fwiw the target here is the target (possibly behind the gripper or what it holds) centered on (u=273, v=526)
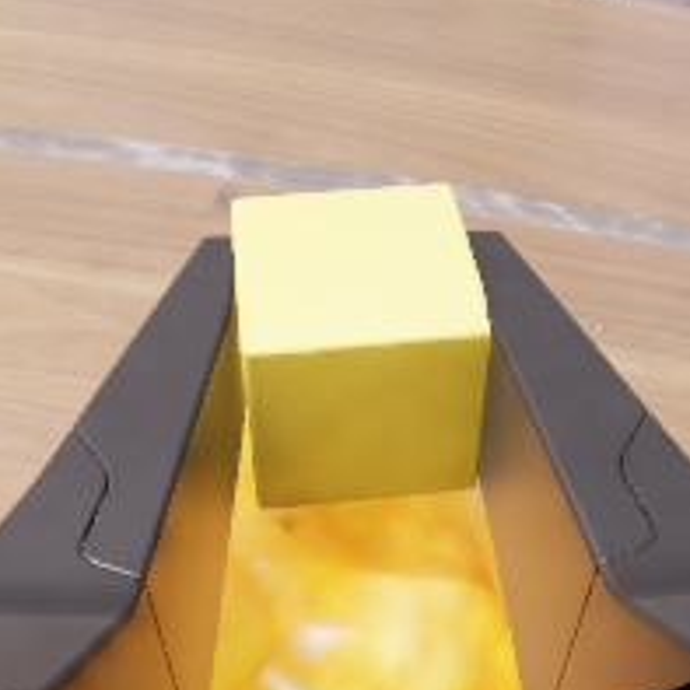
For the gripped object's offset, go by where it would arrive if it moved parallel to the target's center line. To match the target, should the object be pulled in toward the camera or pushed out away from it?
Pulled in

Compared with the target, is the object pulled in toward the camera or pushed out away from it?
Pushed out

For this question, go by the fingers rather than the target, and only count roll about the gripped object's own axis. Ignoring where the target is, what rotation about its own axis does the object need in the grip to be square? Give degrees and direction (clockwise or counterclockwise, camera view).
5.1° clockwise

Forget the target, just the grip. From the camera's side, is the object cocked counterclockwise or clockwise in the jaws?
counterclockwise

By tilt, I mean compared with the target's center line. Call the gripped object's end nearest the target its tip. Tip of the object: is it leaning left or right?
Right.

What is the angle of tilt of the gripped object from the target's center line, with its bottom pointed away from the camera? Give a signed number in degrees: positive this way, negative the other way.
5.8

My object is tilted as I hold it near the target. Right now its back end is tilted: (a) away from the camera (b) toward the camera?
b
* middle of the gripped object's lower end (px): (355,420)
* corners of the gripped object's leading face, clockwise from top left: (244,356), (440,339), (478,491), (257,513)
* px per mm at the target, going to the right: 8.4
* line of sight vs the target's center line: 42.1°
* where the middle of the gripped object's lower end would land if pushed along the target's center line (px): (346,483)
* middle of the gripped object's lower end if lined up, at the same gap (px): (279,463)
